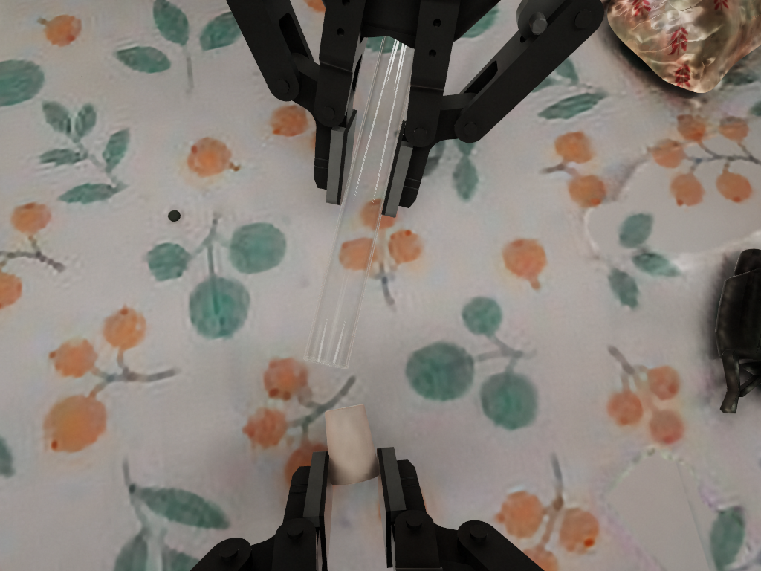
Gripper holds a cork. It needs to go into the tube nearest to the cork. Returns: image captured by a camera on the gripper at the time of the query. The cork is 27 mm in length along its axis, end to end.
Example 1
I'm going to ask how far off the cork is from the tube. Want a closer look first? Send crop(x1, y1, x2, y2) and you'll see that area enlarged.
crop(240, 320, 430, 510)
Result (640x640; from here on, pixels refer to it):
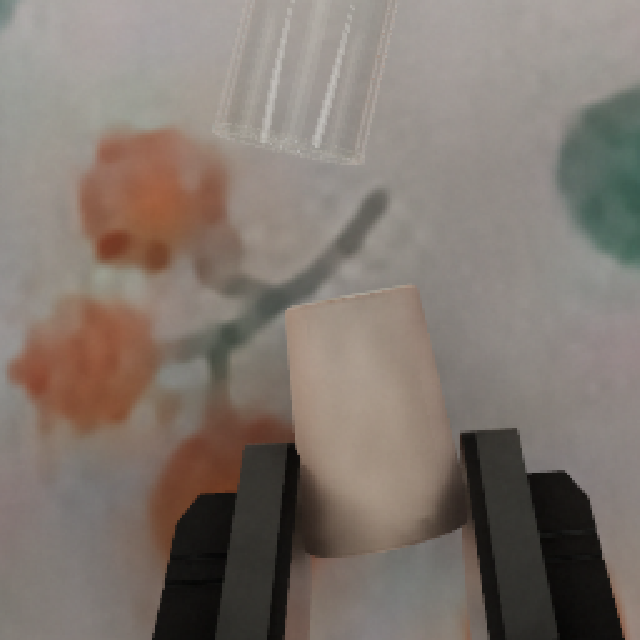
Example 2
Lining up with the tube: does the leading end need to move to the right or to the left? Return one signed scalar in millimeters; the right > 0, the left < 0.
-11.6
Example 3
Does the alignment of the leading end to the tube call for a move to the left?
yes
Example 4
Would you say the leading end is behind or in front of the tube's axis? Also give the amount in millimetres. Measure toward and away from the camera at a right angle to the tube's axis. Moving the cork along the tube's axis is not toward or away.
Unclear from this view: probably between 18.0 mm in front and 4.0 mm behind. A closer look or another angle would help.
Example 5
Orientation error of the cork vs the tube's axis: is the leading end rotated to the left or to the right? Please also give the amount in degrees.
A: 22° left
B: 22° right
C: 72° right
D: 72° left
A
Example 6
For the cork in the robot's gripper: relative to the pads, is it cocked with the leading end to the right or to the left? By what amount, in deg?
left, 7°
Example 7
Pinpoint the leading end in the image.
[351, 295]
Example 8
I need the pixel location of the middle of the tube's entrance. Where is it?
[287, 149]
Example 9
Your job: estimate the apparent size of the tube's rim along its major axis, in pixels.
134 px
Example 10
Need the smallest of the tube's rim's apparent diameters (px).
8 px
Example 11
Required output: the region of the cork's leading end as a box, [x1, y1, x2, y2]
[284, 283, 418, 308]
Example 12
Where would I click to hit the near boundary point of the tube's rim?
[286, 144]
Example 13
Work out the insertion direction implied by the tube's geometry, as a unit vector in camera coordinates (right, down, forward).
[0.20, -0.95, 0.25]
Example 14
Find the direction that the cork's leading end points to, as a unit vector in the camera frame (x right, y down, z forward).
[-0.18, -0.96, 0.23]
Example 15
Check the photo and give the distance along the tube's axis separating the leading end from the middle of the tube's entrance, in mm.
15.7 mm
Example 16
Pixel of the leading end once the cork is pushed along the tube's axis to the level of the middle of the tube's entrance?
[380, 164]
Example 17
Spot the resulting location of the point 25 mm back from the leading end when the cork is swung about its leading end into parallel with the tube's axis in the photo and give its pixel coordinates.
[302, 517]
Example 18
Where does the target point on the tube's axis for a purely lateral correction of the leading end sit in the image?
[258, 273]
